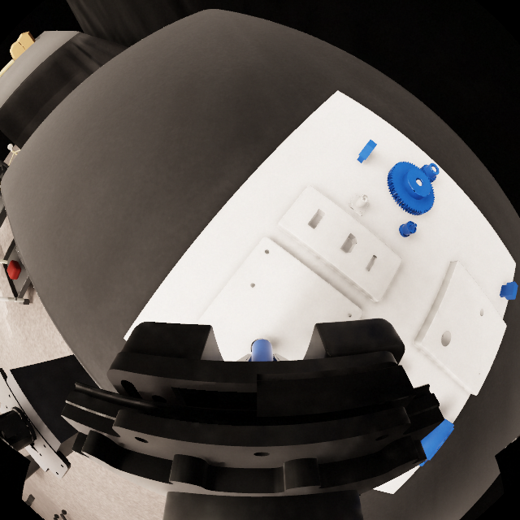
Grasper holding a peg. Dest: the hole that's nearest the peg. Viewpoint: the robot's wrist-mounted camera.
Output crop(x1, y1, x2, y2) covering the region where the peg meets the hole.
crop(210, 280, 310, 380)
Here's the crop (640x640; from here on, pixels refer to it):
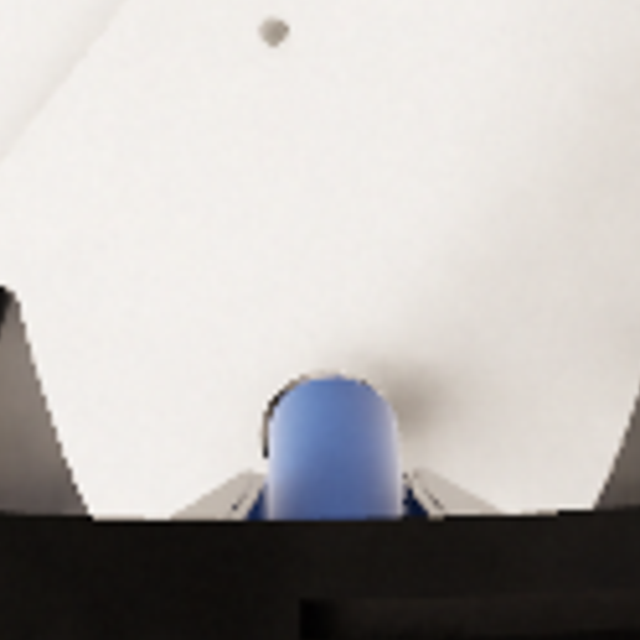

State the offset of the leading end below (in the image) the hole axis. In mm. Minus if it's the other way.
-2

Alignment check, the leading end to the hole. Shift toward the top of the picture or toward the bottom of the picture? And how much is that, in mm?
down, 2 mm

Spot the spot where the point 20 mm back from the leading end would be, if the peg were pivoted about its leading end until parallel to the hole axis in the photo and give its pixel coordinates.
x=338, y=469

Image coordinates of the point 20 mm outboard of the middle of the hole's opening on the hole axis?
x=331, y=472

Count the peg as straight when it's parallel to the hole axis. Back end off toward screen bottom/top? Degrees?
Toward screen bottom, 15°

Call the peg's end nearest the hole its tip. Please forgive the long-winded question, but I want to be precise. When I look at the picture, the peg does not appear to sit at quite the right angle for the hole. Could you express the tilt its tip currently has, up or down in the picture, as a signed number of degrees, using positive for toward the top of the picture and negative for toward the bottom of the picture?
+15°

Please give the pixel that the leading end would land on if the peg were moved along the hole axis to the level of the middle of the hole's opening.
x=332, y=422

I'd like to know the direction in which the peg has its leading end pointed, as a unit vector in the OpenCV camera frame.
[0.00, -0.10, 0.99]

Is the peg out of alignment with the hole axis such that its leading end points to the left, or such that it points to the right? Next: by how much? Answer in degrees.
right, 1°

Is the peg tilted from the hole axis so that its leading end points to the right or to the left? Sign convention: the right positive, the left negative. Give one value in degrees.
1

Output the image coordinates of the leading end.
x=333, y=431
